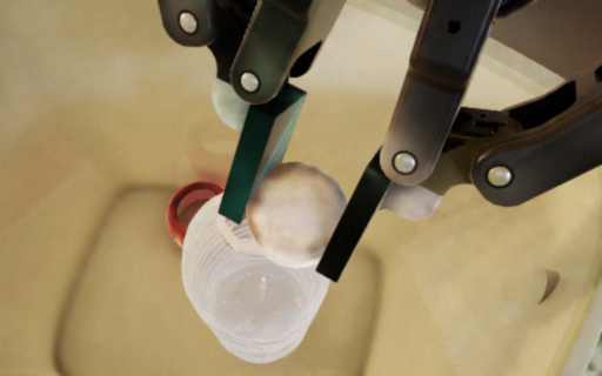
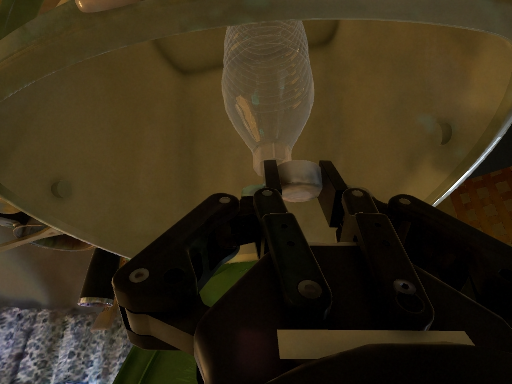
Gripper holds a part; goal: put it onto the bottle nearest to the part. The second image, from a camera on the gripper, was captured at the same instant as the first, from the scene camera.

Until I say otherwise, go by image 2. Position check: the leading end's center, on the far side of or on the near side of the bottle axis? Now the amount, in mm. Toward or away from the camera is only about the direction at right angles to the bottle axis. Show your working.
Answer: Image 2: leading end at (296, 171), bottle at (272, 168)
Image 1: leading end at (296, 221), bottle at (253, 210)
Let g be the gap along the axis, d the offset away from image 2's camera, and s the offset to the right in image 2
s ≈ 13.8 mm
In image 2 it looks 2.6 mm out along the axis: 0.84 g + 0.55 d - 0.03 s = 2.6
In image 1 it looks -4.1 mm out along the axis: 0.36 g - 0.84 d - 0.41 s = -4.1
Solving: g = 3.8 mm, d = -0.2 mm
=> Near side, 0.2 mm

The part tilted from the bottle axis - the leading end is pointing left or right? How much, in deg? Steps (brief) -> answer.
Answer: Leading end at (296, 171)
10 mm back along its center line: (297, 186)
If it were straight, that would be at (298, 186)
The difference has a component of 0.4 px left
At about 1.78 px/mm, that's 0.4 / 1.78 = 0.2 mm
Its tail end leans asin(0.2 / 10) = 1° that way, so its leading end points right
=> Right, 1°
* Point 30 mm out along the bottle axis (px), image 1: (251, 167)
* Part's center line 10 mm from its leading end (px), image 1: (296, 211)
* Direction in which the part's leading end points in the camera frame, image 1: [-0.02, 0.35, 0.94]
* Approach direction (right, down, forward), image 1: [-0.06, 0.40, 0.91]
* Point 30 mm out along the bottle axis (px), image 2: (275, 214)
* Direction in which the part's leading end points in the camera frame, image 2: [0.00, -0.91, 0.42]
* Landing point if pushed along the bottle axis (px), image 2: (296, 166)
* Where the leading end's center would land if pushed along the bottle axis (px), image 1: (295, 225)
